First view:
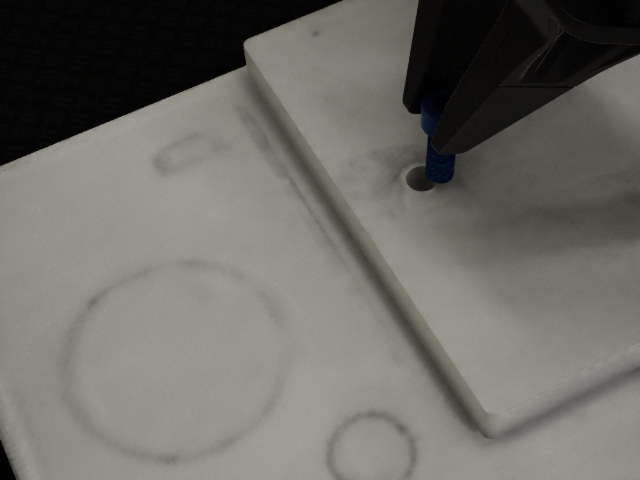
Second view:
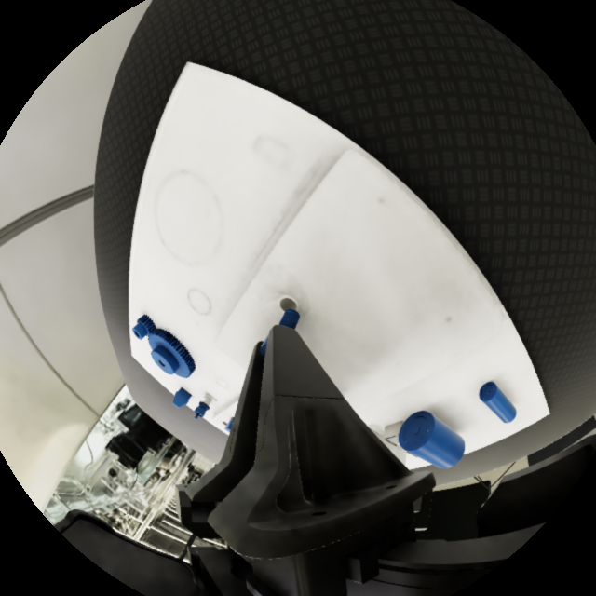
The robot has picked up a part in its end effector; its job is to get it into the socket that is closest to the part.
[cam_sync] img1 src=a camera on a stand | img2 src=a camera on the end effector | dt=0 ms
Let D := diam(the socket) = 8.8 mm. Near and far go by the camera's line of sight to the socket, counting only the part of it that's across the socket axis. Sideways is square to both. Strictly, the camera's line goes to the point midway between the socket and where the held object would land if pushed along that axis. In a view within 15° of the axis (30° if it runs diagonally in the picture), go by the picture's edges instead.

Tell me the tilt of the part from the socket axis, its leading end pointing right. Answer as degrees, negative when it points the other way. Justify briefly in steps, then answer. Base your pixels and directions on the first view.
Leading end at (439, 173)
20 mm back along its center line: (443, 124)
If it were straight, that would be at (439, 127)
The difference has a component of 4.4 px right
At about 3.72 px/mm, that's 4.4 / 3.72 = 1.2 mm
Its tail end leans asin(1.2 / 20) = 3° that way, so its leading end points left
So: -3
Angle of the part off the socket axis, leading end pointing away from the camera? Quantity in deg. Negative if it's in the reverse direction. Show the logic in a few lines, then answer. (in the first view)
If it were straight, the part would be seen about 39° from end-on
It's seen about 42° from end-on
Its tail end leans 42 - 39 = 3° away from the camera, so its leading end points towards the camera
So: -3
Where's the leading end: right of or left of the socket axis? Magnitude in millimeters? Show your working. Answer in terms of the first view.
Leading end at (439, 173), socket at (422, 178)
Gap along the axis ≈ 1.4 mm
Pushed straight in, it lands at (439, 177)
Its miss has a component of 17.2 px right
Scale that way ≈ 3.55 px/mm
Offset = 17.2 / 3.55 = 4.8 mm
So: Right, 4.8 mm
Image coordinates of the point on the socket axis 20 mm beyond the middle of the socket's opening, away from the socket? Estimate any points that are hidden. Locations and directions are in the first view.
(421, 132)
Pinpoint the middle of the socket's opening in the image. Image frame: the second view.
(288, 305)
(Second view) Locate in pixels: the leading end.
(292, 315)
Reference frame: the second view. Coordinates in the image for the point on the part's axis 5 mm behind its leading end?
(289, 321)
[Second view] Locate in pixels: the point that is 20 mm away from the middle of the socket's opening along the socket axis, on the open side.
(271, 330)
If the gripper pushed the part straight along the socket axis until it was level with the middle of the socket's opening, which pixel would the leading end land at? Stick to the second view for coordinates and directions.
(293, 313)
